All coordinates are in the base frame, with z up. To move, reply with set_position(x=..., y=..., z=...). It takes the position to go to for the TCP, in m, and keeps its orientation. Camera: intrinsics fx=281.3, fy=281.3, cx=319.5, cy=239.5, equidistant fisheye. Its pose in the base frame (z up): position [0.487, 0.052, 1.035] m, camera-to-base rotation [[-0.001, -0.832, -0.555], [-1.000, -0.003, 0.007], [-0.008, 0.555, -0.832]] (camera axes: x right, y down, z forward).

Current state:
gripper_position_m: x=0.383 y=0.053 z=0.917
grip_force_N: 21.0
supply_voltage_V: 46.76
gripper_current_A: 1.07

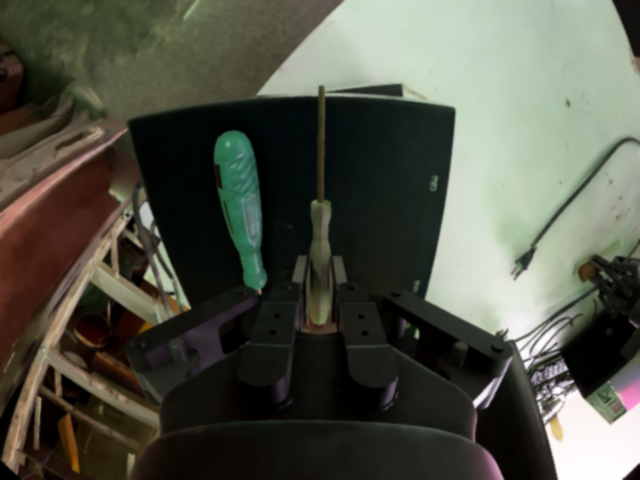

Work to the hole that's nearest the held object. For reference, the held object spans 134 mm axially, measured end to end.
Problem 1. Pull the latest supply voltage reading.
46.76 V

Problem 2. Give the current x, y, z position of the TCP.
x=0.383 y=0.053 z=0.917
